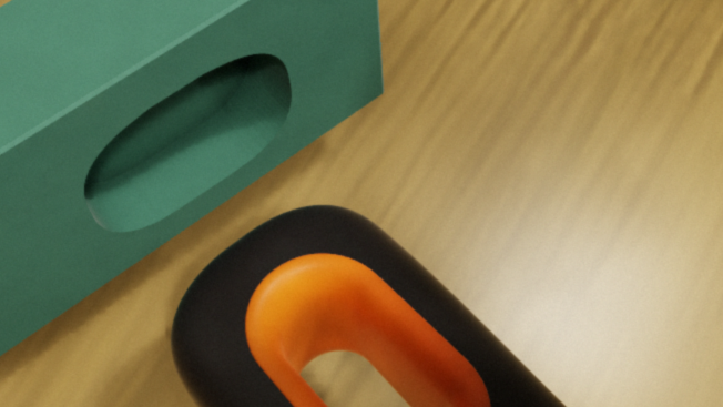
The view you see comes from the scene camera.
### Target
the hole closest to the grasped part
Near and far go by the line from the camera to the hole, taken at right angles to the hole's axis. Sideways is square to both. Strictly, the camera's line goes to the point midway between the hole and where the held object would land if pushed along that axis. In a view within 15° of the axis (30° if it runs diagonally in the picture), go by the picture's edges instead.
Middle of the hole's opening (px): (193, 143)
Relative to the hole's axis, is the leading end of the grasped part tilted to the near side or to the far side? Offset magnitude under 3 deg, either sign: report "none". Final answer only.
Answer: none
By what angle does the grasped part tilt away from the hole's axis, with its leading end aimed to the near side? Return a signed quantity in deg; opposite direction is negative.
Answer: -1
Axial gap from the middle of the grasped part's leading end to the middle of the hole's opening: 16 mm
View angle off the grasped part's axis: 61 deg
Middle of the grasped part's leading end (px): (244, 260)
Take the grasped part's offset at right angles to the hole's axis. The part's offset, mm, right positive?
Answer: -6 mm
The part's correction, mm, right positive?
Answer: 6 mm
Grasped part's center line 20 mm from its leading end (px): (325, 354)
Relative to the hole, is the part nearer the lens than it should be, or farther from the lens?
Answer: Farther
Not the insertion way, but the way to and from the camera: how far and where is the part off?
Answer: 10 mm too far from the camera
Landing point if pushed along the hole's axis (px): (188, 192)
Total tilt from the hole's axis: 1 deg
